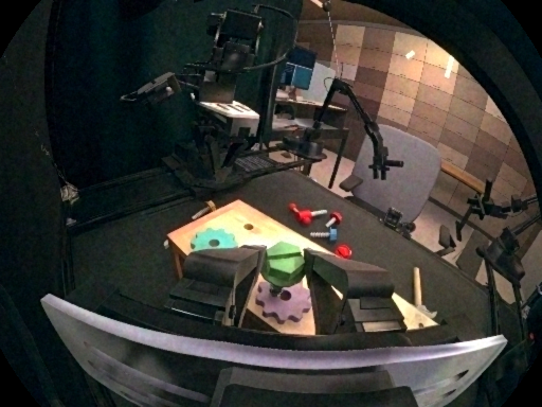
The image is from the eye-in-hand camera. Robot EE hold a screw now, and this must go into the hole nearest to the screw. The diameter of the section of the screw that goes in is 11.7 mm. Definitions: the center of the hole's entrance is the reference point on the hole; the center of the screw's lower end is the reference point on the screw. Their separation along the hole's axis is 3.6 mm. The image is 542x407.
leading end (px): (274, 291)
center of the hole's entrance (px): (285, 295)
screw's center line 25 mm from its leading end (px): (278, 279)
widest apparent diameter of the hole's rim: 13 px
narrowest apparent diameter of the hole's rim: 10 px
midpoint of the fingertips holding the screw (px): (284, 249)
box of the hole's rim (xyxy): [278, 289, 291, 300]
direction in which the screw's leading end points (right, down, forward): [-0.10, 0.75, 0.66]
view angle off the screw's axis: 26°
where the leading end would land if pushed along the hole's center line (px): (274, 294)
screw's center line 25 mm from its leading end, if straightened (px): (280, 275)
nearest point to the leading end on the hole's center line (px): (285, 292)
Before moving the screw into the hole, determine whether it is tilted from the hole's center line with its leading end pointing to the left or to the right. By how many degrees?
0°
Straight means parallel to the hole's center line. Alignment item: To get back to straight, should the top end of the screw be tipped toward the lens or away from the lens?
The top end should be tipped 10° away from the lens.
